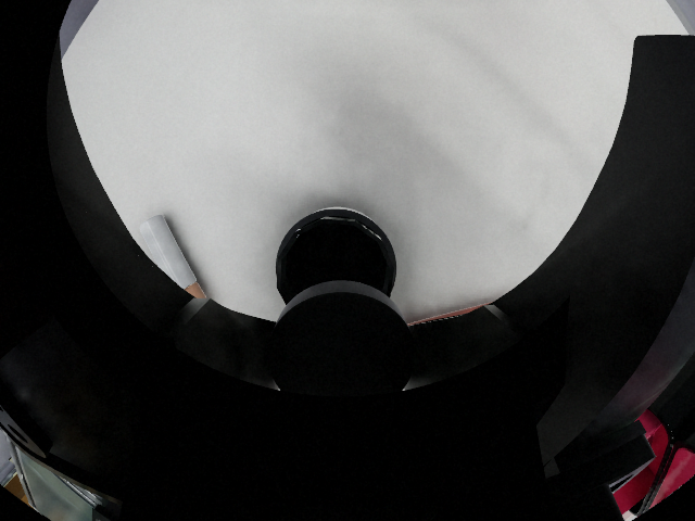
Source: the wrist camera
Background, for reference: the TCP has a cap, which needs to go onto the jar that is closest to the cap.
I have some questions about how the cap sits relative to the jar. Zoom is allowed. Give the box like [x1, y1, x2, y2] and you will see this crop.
[100, 120, 470, 490]
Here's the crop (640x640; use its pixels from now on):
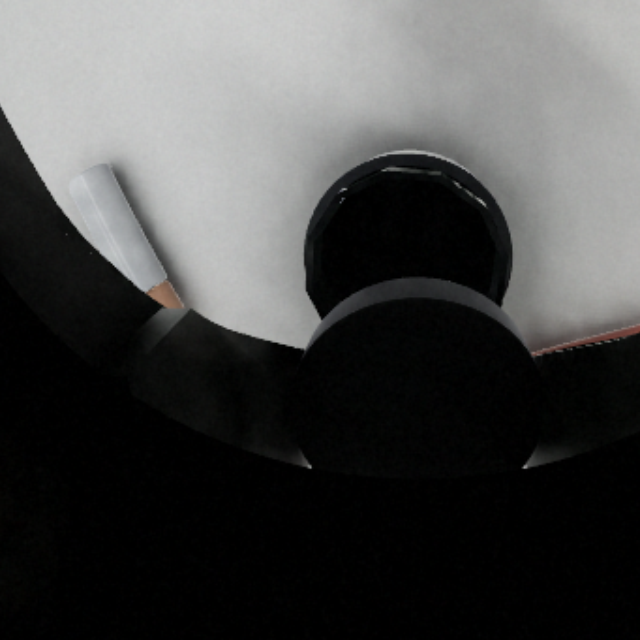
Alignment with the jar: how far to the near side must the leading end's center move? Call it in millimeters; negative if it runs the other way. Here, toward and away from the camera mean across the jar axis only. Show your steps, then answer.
Leading end at (417, 388), jar at (405, 274)
Gap along the axis ≈ 5.7 mm
Pushed straight on, it lands at (417, 375)
Its miss has a component of 100.1 px to the far side
Scale that way ≈ 4.53 px/mm
Offset = 100.1 / 4.53 = 22.1 mm
=> 22.1
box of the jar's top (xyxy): [305, 171, 506, 366]
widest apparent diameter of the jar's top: 204 px
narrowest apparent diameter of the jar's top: 194 px
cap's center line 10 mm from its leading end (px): (417, 413)
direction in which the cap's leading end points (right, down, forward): [-0.02, -0.23, 0.97]
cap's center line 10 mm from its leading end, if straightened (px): (416, 412)
